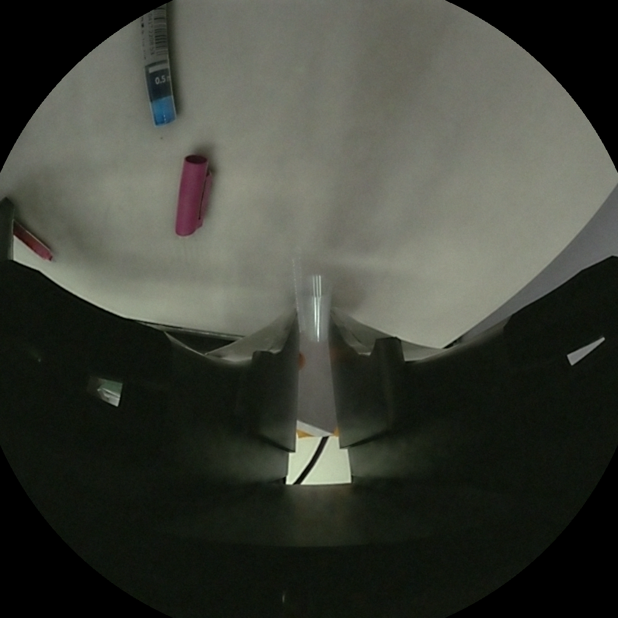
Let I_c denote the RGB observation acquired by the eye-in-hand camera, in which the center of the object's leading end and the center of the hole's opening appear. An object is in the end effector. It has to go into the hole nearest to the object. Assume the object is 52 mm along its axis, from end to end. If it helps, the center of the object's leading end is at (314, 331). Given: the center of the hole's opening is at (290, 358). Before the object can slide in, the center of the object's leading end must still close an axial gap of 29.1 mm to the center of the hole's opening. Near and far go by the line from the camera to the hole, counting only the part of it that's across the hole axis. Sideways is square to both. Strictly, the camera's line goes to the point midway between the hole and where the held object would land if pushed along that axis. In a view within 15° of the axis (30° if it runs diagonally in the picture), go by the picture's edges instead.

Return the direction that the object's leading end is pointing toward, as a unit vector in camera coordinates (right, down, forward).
[0.03, 0.59, 0.81]
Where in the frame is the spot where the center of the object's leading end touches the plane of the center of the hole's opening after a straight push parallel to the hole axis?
(302, 352)
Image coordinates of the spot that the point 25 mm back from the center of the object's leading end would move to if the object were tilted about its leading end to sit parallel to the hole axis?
(328, 304)
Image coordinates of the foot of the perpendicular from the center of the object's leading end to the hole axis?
(299, 338)
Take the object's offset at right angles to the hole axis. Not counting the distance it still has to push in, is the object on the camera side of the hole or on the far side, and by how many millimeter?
On the far side, 7.3 mm.
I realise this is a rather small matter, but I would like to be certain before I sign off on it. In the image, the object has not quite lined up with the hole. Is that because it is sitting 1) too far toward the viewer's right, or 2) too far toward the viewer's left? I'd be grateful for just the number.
1
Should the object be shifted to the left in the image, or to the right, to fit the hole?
It should be shifted to the left.
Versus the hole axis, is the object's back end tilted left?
Yes
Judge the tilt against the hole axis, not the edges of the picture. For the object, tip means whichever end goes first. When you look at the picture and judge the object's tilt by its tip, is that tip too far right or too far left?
The tip is too far right.
